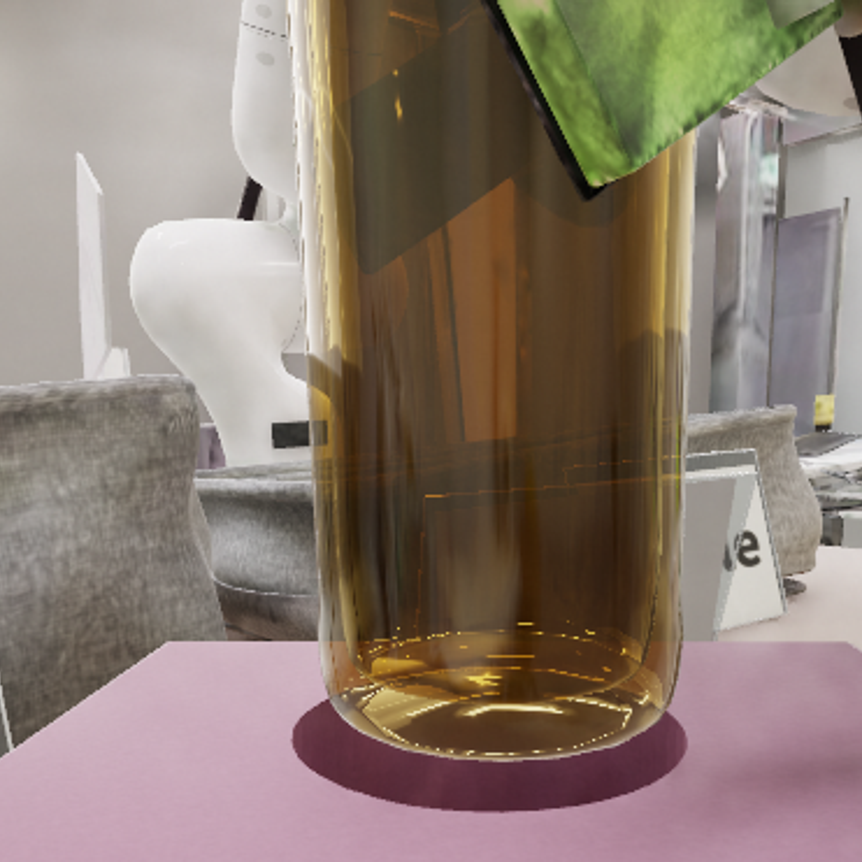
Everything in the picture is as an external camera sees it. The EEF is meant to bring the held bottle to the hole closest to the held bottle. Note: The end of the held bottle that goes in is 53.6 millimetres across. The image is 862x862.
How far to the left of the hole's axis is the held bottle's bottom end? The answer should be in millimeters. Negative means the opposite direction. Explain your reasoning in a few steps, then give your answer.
Bottom at x=494, y=706, hole at x=482, y=725
Gap along the axis ≈ 2.5 mm
Pushed straight in, it lands at x=495, y=722
Its miss has a component of 12.3 px to the right
Scale that way ≈ 6.58 px/mm
Offset = 12.3 / 6.58 = 1.9 mm
Final answer: -1.9

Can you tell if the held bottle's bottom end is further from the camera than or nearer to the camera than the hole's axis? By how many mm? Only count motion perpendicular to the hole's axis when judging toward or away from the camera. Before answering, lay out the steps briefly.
Bottom at x=494, y=706, hole at x=482, y=725
Gap along the axis ≈ 2.5 mm
Pushed straight in, it lands at x=495, y=722
Its miss has a component of 3.8 px further from the camera
Scale that way ≈ 2.3 px/mm
Offset = 3.8 / 2.3 = 1.7 mm
Final answer: 1.7 mm further

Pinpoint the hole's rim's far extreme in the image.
x=483, y=669

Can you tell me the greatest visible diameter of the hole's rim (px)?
395

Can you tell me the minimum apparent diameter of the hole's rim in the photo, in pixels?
142

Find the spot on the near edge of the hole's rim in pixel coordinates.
x=482, y=812

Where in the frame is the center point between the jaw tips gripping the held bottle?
x=396, y=174

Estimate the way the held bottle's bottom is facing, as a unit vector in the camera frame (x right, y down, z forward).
[0.04, 0.98, 0.20]

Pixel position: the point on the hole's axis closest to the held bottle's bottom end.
x=482, y=710
